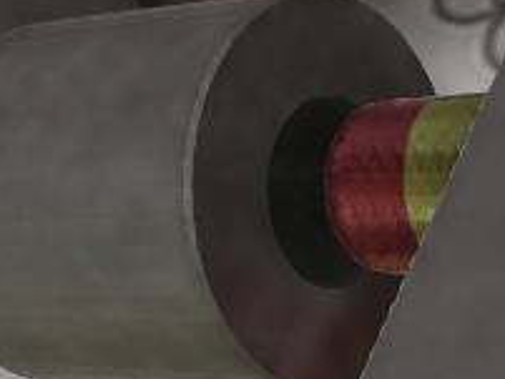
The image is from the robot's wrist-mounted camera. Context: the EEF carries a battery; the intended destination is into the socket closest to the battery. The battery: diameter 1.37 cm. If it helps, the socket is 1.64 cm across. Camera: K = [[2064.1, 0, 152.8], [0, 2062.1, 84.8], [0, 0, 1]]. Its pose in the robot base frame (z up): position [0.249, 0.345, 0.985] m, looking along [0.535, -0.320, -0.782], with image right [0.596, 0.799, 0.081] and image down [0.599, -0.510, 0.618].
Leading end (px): (353, 189)
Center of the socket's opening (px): (332, 191)
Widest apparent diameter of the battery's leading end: 149 px
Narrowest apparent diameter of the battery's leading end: 84 px
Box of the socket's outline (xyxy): [267, 95, 394, 289]
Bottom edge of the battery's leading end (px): (357, 263)
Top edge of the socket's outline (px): (329, 94)
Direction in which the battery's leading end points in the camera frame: [-0.77, 0.08, 0.63]
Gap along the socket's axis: 7 mm
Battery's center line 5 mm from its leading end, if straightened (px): (402, 187)
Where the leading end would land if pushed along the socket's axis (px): (289, 191)
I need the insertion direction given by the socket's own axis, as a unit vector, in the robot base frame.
[0.00, -0.82, -0.57]
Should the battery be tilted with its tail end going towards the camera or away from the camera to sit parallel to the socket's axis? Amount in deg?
Towards, 6°
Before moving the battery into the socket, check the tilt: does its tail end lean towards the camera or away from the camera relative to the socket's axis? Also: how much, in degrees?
Away, 6°
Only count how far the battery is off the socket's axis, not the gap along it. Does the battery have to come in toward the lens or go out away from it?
out
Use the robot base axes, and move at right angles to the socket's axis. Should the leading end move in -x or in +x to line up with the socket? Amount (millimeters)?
+x, 4 mm
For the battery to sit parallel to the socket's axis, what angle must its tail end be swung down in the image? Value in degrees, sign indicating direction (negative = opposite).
1
